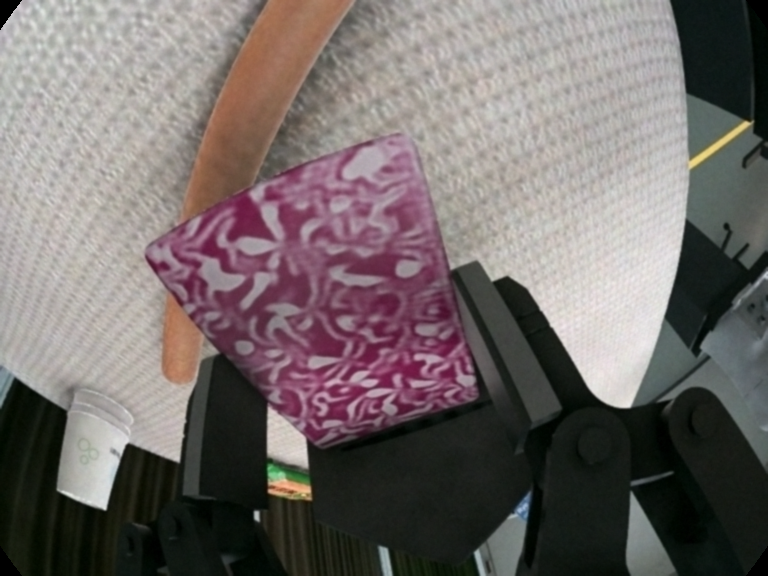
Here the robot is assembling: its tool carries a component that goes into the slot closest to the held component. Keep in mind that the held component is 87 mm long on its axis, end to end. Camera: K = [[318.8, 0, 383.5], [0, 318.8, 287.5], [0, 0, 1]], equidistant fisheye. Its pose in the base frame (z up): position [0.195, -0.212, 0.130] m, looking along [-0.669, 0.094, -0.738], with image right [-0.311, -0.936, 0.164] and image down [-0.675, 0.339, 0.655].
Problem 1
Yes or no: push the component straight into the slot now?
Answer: No. Tilt the component's rear end 5° toward the bottom of the picture, pivoting on its leading end. Shift the component 6.0 mm to the right. Then push it straight in.

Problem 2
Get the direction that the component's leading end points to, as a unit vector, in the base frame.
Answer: [-0.99, -0.01, 0.10]

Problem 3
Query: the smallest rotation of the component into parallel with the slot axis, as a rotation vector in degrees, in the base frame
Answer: [0, -6, -1]

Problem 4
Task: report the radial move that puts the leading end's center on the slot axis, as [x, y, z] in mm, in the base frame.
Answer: [0.0, -6.0, 0.7]
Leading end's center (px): [398, 426]
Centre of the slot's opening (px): [418, 425]
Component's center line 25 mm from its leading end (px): [371, 389]
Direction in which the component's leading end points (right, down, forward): [0.34, 0.73, 0.59]
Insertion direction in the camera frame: [0.31, 0.68, 0.67]
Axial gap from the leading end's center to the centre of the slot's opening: 3.2 mm
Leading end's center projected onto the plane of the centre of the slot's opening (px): [401, 429]
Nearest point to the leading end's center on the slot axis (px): [416, 422]
